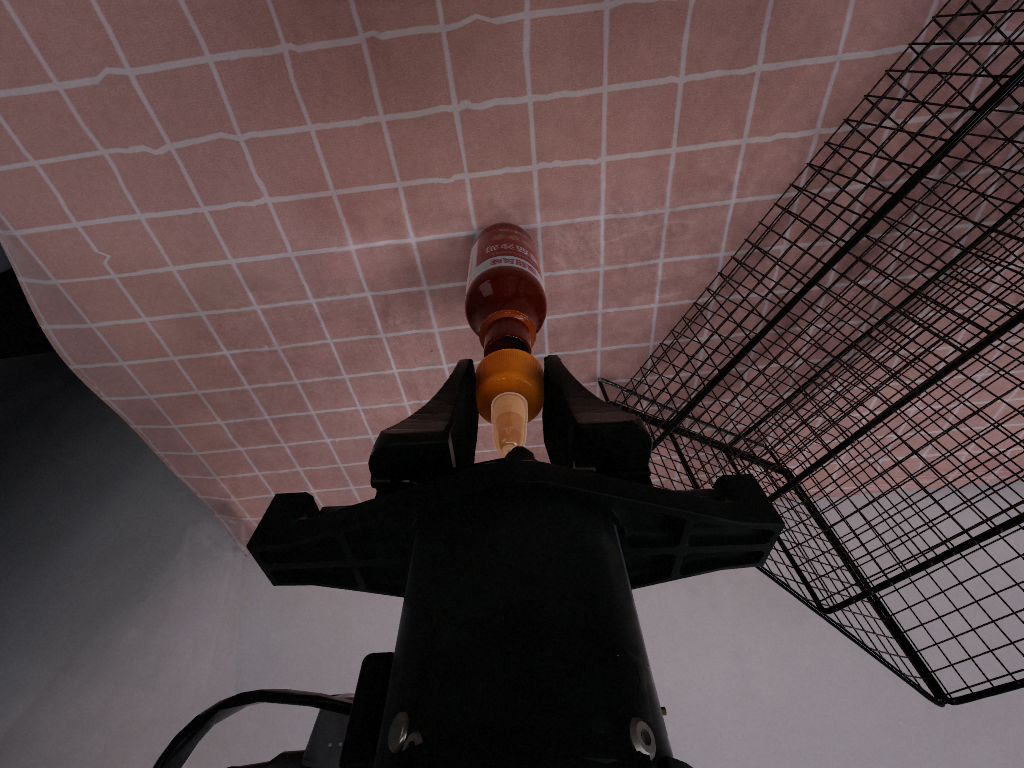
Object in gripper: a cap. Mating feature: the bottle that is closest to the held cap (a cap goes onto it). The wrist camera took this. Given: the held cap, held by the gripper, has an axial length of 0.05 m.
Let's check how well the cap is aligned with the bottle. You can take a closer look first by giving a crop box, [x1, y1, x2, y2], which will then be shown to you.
[400, 250, 600, 450]
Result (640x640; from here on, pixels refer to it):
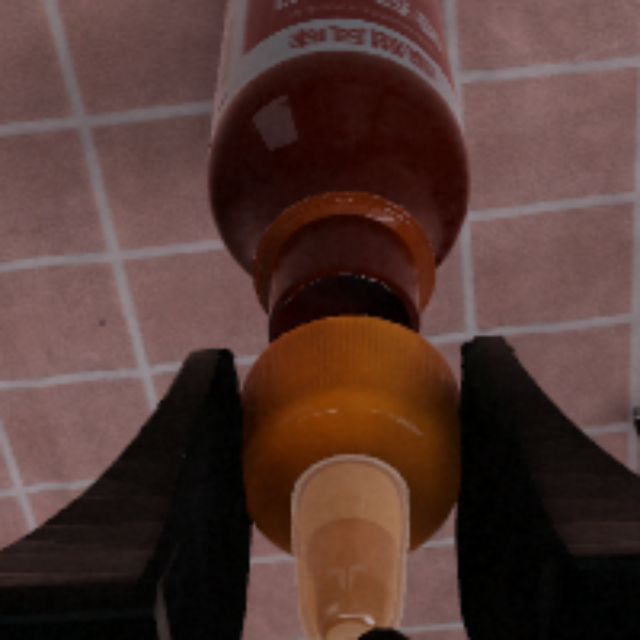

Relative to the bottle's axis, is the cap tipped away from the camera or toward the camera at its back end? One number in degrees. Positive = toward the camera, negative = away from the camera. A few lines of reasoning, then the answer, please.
If it were straight, the cap would be seen about 37° from end-on
It's seen about 34° from end-on
Its back end leans 37 - 34 = 3° toward the camera, so its leading end points away from the camera
Final answer: 3

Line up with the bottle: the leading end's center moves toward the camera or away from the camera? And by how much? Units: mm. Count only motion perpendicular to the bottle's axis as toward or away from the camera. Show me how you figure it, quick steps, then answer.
Leading end at (350, 409), bottle at (344, 333)
Gap along the axis ≈ 24.4 mm
Pushed straight on, it lands at (346, 318)
Its miss has a component of 14.6 px toward the camera
Scale that way ≈ 5.23 px/mm
Offset = 14.6 / 5.23 = 2.8 mm
Final answer: Away, 2.8 mm
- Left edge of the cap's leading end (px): (239, 413)
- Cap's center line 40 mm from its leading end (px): (357, 594)
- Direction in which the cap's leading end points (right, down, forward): [-0.03, -0.57, 0.82]
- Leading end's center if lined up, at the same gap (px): (347, 424)
